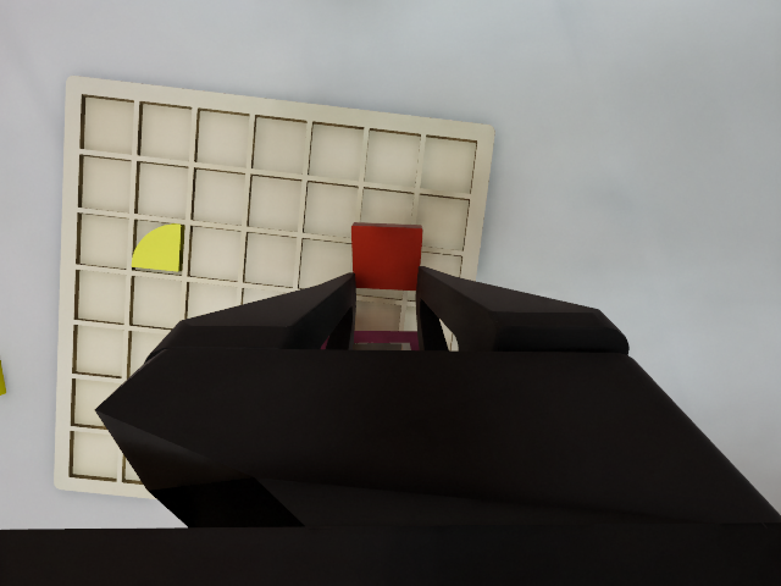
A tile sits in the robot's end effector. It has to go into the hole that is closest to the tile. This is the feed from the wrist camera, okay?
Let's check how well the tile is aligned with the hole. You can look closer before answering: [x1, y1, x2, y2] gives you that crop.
[270, 200, 450, 380]
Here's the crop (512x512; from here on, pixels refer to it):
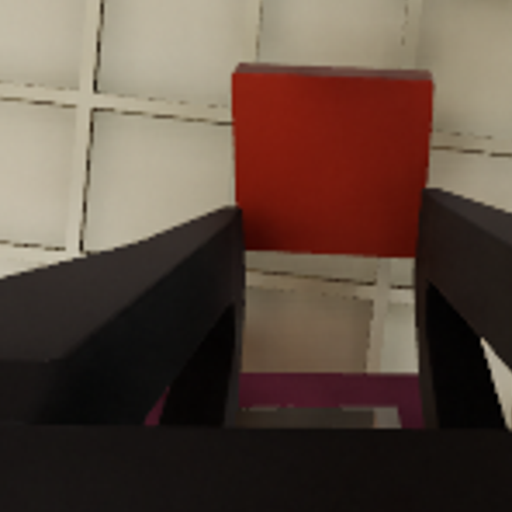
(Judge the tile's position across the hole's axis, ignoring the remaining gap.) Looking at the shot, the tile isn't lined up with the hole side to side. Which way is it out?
Right
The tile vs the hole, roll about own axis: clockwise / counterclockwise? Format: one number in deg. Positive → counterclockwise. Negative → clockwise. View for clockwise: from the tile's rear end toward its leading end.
-9
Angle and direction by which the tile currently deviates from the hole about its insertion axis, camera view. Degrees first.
9° clockwise
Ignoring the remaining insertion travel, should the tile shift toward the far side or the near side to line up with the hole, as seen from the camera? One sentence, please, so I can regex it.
It should shift toward the near side.
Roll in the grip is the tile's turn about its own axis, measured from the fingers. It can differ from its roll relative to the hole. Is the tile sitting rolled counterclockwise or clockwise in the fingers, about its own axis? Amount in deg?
Clockwise, 4°
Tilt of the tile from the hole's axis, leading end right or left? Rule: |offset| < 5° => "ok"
ok
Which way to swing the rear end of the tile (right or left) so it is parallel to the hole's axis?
Right
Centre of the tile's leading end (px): (330, 248)
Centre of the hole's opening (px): (284, 420)
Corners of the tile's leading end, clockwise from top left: (241, 237), (421, 245), (421, 259), (237, 250)
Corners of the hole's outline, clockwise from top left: (191, 409), (375, 409), (379, 431), (189, 431)
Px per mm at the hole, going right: 7.3
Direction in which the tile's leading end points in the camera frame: [-0.02, 0.86, 0.51]
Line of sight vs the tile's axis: 60°
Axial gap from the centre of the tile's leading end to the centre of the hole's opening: 21.2 mm
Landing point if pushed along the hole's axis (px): (320, 372)
